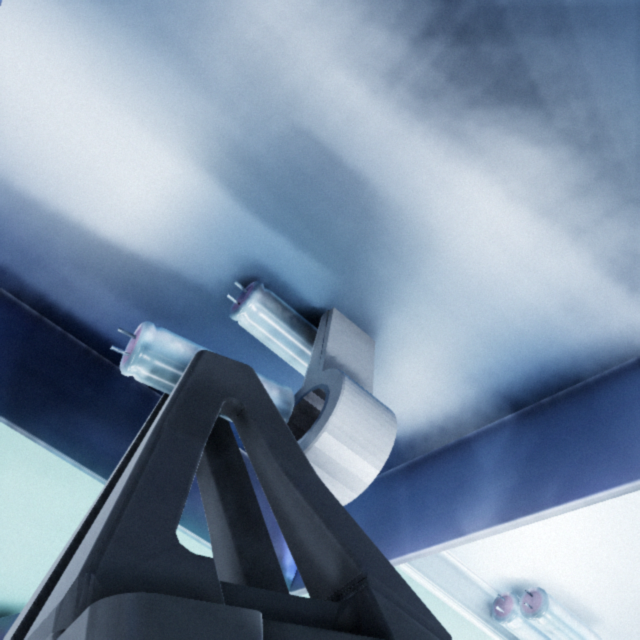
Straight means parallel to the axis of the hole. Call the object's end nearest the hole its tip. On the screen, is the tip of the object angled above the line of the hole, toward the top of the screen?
Yes

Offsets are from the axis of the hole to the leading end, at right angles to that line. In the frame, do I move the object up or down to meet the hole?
up

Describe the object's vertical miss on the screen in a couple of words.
Too far down

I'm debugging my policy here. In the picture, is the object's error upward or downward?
Downward

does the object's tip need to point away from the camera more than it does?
no

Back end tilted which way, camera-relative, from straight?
Toward the camera.

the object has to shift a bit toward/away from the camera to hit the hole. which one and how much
toward, 8.5 mm

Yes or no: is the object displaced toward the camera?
No

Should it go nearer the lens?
Yes
